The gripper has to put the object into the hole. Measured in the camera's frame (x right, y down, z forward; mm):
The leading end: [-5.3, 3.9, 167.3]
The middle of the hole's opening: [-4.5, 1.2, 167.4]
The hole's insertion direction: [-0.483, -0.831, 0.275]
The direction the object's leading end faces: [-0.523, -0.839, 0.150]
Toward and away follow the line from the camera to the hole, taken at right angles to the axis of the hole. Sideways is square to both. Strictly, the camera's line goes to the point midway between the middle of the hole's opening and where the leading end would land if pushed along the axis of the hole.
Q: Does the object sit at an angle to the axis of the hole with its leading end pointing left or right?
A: left
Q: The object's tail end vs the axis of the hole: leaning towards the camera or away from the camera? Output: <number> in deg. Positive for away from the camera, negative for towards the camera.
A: 7.3
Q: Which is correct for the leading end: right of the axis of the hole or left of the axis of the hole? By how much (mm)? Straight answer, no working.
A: 2 mm left
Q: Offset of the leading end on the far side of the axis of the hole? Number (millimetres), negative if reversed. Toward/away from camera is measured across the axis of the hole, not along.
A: 0
